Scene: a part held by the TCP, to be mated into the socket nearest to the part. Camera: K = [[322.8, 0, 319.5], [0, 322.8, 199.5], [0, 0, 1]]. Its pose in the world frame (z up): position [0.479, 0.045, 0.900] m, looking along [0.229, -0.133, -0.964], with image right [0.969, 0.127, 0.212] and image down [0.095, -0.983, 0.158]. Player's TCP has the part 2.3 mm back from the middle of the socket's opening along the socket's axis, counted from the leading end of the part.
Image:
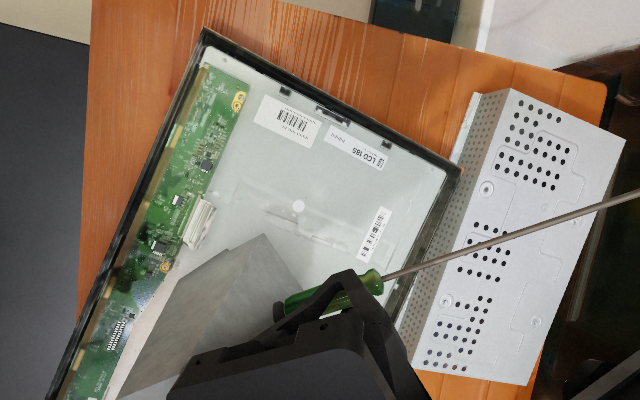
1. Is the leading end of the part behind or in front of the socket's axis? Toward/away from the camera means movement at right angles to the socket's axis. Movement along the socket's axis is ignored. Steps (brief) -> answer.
Leading end at (286, 311), socket at (282, 317)
Gap along the axis ≈ 2.3 mm
Pushed straight in, it lands at (283, 313)
Its miss has a component of 2.6 px away from the viewer
Scale that way ≈ 0.8 px/mm
Offset = 2.6 / 0.8 = 3.2 mm
So: behind
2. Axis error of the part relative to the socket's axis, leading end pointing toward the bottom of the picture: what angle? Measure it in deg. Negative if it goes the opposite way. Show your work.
Leading end at (286, 311)
50 mm back along its center line: (360, 286)
If it were straight, that would be at (357, 281)
The difference has a component of 6.3 px toward the bottom of the picture
At about 1.77 px/mm, that's 6.3 / 1.77 = 3.6 mm
Its tail end leans asin(3.6 / 50) = 4° that way, so its leading end points toward the top of the picture
So: -4
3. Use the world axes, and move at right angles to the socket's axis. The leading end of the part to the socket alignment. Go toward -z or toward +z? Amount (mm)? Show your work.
Move toward the bottom of the picture ≈ 2.4 mm, along [0.39, -0.78, 0.48]
Move away from the viewer ≈ -3.2 mm, along [0.57, -0.21, -0.80]
z: 2.4 × 0.48 + -3.2 × -0.8 = 3.7 mm
So: 3.7 mm +z
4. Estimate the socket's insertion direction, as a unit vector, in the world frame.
[-0.73, -0.58, -0.36]
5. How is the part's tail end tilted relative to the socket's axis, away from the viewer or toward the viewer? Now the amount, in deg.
3 deg away
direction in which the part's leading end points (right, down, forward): [-0.90, 0.38, 0.23]
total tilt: 5 deg
